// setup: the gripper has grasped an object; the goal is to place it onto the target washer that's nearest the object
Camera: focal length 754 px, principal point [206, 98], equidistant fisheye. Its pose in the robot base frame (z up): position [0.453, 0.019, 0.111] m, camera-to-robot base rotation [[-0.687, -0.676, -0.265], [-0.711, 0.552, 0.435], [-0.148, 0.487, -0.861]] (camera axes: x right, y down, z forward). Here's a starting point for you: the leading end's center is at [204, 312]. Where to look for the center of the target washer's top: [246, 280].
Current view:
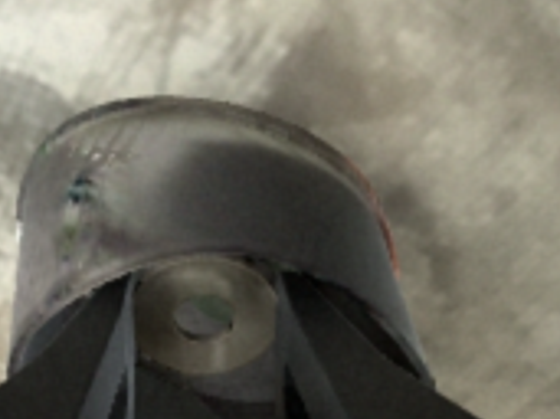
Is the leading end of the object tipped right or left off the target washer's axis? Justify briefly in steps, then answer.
Leading end at [204, 312]
10 mm back along its center line: [205, 354]
If it were straight, that would be at [193, 359]
The difference has a component of 10.3 px right
At about 6.87 px/mm, that's 10.3 / 6.87 = 1.5 mm
Its back end leans asin(1.5 / 10) = 9° that way, so its leading end points left
Answer: left
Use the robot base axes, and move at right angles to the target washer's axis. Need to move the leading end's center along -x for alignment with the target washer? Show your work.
Move right ≈ 6.2 mm, along [-0.77, -0.64, 0.00]
Move farther from the camera ≈ 12.0 mm, along [-0.64, 0.77, 0.00]
x: 6.2 × -0.77 + 12.0 × -0.64 = -12.5 mm
Answer: yes
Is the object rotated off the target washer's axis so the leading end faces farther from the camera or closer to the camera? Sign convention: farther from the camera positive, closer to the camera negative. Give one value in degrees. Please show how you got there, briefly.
If it were straight, the object would be seen about 46° from end-on
It's seen about 38° from end-on
Its back end leans 46 - 38 = 8° closer to the camera, so its leading end points farther from the camera
Answer: 8
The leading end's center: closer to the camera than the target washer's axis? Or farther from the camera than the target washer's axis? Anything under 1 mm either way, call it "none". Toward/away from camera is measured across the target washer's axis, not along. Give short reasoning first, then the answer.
Leading end at [204, 312], target washer at [246, 280]
Gap along the axis ≈ 21.4 mm
Pushed straight on, it lands at [222, 226]
Its miss has a component of 48.7 px closer to the camera
Scale that way ≈ 4.07 px/mm
Offset = 48.7 / 4.07 = 12.0 mm
Answer: closer
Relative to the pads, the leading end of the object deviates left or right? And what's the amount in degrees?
Unclear from this view: somewhere between 39° left and 21° right. I'd look again from closer, or from another side.
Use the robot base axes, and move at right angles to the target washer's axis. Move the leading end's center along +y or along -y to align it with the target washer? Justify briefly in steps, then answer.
Move right ≈ 6.2 mm, along [-0.77, -0.64, 0.00]
Move farther from the camera ≈ 12.0 mm, along [-0.64, 0.77, 0.00]
y: 6.2 × -0.64 + 12.0 × 0.77 = 5.3 mm
Answer: +y
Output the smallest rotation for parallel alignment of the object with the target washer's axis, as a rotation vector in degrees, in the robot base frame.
[-12, 1, 0]
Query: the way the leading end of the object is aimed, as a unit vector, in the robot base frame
[0.02, 0.21, -0.98]
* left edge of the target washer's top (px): [177, 268]
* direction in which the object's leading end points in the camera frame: [-0.02, -0.37, 0.93]
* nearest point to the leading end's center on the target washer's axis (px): [232, 366]
